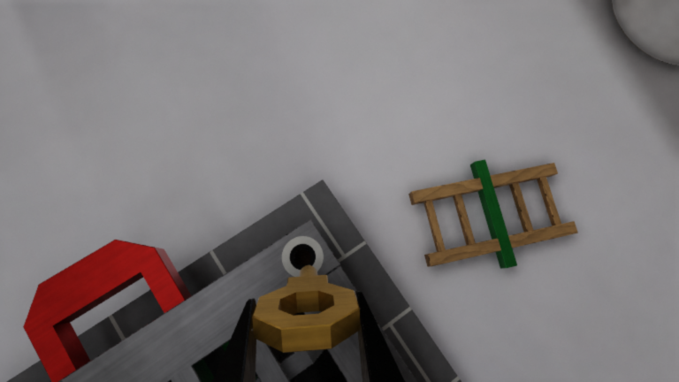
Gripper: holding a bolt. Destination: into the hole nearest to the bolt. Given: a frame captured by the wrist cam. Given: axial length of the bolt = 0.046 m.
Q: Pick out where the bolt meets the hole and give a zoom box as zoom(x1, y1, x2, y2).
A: zoom(250, 220, 350, 320)
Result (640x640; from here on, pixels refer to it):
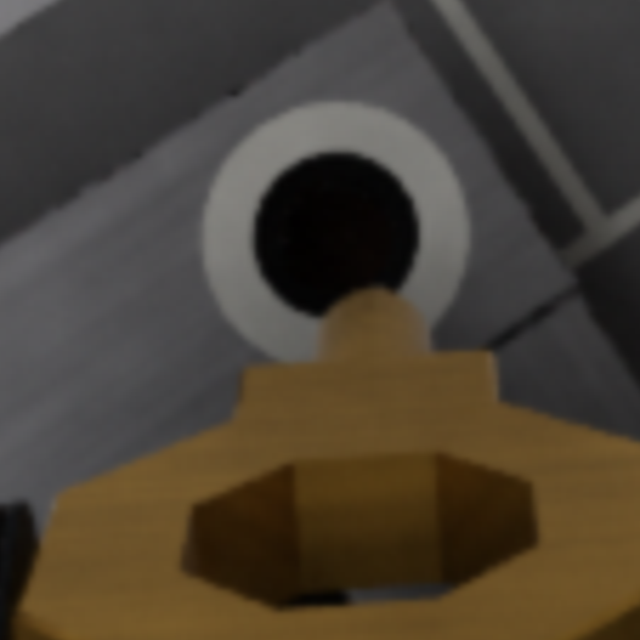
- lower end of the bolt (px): (374, 319)
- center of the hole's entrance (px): (336, 235)
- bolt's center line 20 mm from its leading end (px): (369, 470)
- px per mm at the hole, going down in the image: 18.0
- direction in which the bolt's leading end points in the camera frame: [-0.07, -0.14, 0.99]

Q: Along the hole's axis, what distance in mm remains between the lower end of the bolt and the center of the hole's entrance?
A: Hard to tell when looking along the axis: roughly 0 to 10 mm. A side view would settle it.
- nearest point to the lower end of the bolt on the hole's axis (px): (334, 228)
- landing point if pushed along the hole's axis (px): (373, 322)

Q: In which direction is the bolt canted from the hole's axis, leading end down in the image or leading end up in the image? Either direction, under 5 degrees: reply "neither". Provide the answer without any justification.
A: up

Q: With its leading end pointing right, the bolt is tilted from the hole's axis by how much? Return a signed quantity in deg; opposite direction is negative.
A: 1

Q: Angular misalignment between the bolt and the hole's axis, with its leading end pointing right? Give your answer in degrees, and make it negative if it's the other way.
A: 1

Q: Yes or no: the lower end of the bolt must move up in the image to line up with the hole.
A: yes

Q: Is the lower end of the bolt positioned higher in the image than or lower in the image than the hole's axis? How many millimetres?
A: 5 mm lower
